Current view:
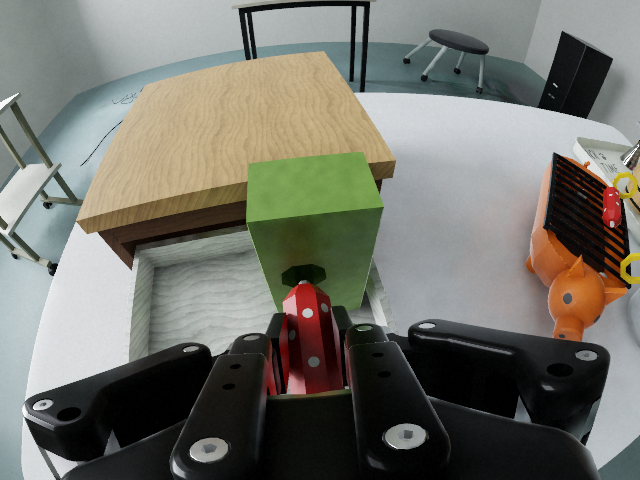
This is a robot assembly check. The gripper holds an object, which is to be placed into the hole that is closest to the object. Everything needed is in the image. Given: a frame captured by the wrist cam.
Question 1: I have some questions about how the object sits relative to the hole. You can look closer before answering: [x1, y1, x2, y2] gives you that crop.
[190, 220, 400, 430]
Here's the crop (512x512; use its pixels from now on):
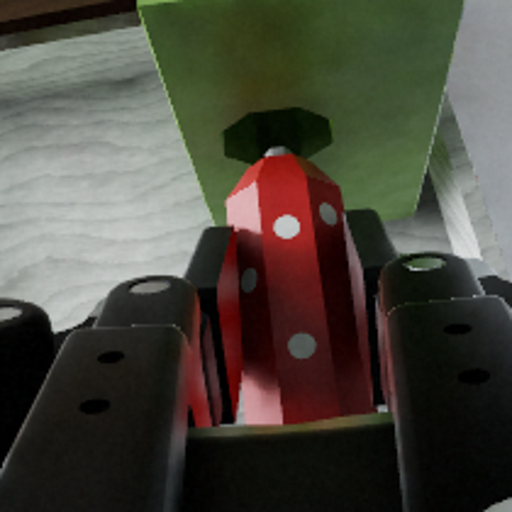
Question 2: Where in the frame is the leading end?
[278, 152]
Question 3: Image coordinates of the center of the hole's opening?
[277, 138]
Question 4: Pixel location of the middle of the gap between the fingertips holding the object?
[293, 268]
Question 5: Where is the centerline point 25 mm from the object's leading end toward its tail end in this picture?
[291, 265]
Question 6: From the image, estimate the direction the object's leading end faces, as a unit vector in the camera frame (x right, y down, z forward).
[-0.13, -0.77, 0.62]
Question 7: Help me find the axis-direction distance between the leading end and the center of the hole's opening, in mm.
1.3 mm
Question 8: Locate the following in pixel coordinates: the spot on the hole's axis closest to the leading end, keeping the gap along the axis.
[278, 144]
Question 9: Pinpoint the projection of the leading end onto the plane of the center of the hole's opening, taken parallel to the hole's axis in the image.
[277, 146]
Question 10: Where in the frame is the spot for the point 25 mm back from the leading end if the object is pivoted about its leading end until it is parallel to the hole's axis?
[292, 267]
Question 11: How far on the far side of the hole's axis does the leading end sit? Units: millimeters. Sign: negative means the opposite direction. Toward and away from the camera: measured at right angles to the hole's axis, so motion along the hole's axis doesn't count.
3.3
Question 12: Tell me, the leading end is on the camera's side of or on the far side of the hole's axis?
Far side
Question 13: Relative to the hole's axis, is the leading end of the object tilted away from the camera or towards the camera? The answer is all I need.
Away
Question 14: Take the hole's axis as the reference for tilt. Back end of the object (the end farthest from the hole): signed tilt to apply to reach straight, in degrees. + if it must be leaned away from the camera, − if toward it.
3°
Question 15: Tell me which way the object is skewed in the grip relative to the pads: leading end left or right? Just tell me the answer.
Left
